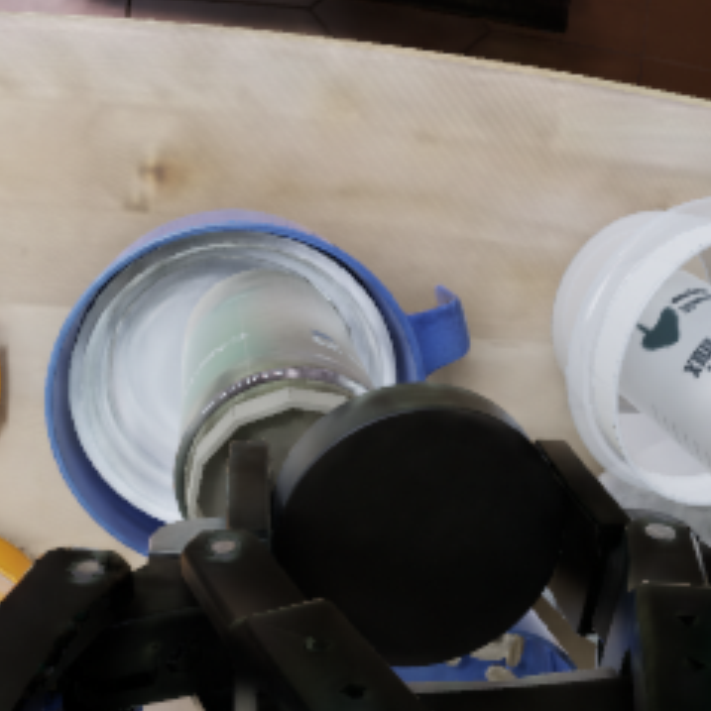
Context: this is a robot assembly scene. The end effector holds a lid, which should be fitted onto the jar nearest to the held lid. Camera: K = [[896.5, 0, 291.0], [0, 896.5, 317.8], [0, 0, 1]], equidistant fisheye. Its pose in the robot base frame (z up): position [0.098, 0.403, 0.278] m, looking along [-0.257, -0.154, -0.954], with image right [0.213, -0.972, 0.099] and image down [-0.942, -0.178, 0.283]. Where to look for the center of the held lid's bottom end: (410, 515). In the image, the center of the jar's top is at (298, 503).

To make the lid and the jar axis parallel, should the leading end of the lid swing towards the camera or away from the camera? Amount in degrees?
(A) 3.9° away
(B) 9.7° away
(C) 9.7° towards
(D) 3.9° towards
D

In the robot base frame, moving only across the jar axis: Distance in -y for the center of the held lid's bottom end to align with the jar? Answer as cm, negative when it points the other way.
-1.60
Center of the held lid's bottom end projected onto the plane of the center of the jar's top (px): (388, 466)
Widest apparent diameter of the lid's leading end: 280 px
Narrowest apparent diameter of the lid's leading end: 244 px

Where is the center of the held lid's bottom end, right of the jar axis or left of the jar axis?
Right
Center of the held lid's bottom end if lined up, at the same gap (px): (310, 555)

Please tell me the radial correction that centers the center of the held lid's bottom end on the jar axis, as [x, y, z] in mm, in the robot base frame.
[-10.8, 16.0, 0.0]

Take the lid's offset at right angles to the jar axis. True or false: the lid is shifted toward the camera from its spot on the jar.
True

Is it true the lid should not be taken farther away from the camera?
No
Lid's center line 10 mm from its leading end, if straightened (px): (423, 543)

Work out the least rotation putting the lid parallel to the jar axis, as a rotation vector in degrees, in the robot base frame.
[3, -3, 0]
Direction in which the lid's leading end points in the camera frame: [-0.06, -0.23, 0.97]

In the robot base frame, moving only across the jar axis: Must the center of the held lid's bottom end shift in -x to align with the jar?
Yes
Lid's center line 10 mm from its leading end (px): (421, 540)
